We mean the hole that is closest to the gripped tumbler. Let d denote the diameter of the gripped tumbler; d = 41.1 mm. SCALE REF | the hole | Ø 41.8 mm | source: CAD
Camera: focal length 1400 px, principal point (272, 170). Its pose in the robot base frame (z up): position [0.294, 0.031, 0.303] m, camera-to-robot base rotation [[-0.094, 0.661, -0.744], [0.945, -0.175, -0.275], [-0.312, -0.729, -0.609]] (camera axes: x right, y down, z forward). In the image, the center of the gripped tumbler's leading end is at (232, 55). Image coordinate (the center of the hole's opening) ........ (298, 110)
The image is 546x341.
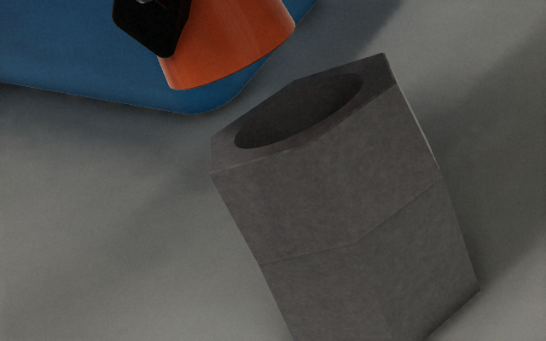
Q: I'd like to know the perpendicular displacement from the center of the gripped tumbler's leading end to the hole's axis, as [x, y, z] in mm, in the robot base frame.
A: [7.1, 12.8, 4.9]

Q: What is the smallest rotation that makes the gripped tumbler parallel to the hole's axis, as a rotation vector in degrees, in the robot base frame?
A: [2, -1, 0]

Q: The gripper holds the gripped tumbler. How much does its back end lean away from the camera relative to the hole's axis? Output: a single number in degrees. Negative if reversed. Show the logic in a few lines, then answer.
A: If it were straight, the gripped tumbler would be seen about 78° from end-on
It's seen about 76° from end-on
Its back end leans 78 - 76 = 2° nearer to the camera, so its leading end points further from the camera
Final answer: -2

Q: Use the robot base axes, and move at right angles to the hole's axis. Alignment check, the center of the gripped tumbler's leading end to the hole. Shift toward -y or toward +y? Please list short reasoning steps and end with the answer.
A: Move to the right ≈ 9.6 mm, along [-0.37, 0.92, 0.08]
Move further from the camera ≈ -12.1 mm, along [-0.88, -0.33, -0.34]
y: 9.6 × 0.92 + -12.1 × -0.33 = 12.8 mm
Final answer: +y

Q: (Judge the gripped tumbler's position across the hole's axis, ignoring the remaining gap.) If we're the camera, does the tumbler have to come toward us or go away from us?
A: toward us

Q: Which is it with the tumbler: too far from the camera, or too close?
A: Too far from the camera, 12.1 mm.

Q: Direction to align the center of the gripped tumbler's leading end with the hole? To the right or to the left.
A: right
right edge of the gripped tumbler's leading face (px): (295, 23)
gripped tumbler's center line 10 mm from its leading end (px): (217, 25)
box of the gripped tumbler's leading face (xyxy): [169, 20, 295, 90]
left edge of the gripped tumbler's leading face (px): (169, 86)
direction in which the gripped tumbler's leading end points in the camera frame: [0.43, 0.84, 0.32]
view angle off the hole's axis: 74 deg

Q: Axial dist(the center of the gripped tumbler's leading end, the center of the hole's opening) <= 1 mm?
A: no
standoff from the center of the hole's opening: 20.8 mm
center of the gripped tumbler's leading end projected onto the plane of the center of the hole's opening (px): (264, 115)
